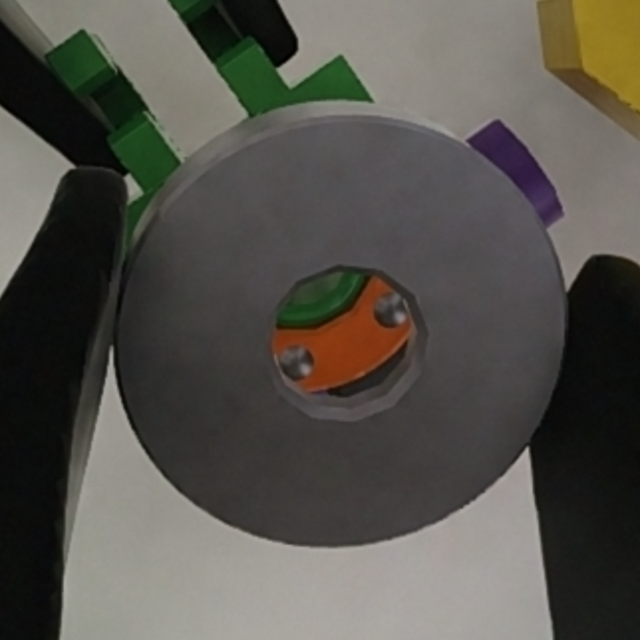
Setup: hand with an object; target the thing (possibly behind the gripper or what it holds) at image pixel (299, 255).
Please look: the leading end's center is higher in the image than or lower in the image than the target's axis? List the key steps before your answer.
Leading end at (332, 311), target at (299, 255)
Gap along the axis ≈ 34.7 mm
Pushed straight on, it lands at (308, 267)
Its miss has a component of 12.1 px down in the image
Scale that way ≈ 7.08 px/mm
Offset = 12.1 / 7.08 = 1.7 mm
So: Lower

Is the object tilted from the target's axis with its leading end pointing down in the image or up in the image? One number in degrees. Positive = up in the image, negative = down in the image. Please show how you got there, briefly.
Leading end at (332, 311)
10 mm back along its center line: (345, 343)
If it were straight, that would be at (342, 329)
The difference has a component of 14.2 px down in the image
At about 9.64 px/mm, that's 14.2 / 9.64 = 1.5 mm
Its rear end leans asin(1.5 / 10) = 9° that way, so its leading end points up in the image
So: 9

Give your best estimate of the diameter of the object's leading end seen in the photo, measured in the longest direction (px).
425 px

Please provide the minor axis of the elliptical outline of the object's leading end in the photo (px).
398 px

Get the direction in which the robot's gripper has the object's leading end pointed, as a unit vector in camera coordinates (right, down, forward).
[-0.12, -0.27, 0.96]

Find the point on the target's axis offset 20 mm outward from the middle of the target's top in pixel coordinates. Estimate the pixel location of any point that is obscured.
(310, 276)
